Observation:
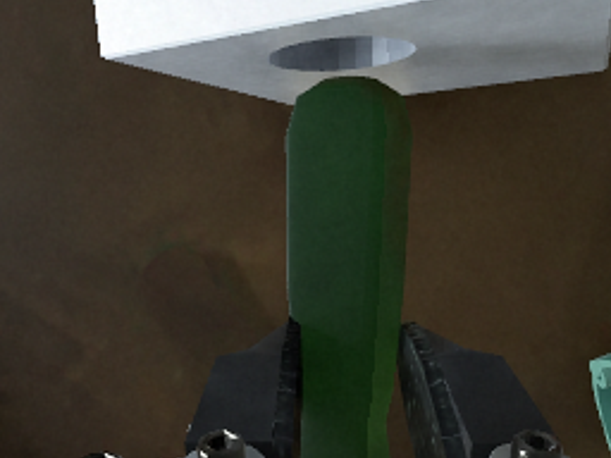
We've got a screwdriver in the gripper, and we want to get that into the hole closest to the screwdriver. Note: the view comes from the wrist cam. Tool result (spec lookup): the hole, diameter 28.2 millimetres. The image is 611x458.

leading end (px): x=351, y=82
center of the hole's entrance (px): x=340, y=55
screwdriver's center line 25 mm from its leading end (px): x=346, y=214
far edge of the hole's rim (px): x=341, y=70
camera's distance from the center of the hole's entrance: 12.7 cm
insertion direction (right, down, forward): [-0.05, -0.97, -0.23]
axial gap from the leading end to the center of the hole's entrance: 4.8 mm
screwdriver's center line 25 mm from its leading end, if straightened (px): x=356, y=214
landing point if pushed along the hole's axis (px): x=350, y=55
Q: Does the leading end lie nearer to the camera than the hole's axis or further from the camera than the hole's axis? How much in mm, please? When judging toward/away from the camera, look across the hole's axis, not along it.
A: 0.5 mm further
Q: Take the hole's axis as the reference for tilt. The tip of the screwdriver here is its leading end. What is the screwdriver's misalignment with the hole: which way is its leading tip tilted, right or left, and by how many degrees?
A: Right, 5 degrees
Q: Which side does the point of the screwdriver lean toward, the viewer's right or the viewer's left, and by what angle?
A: The viewer's right, 5°
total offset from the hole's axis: 2.0 mm
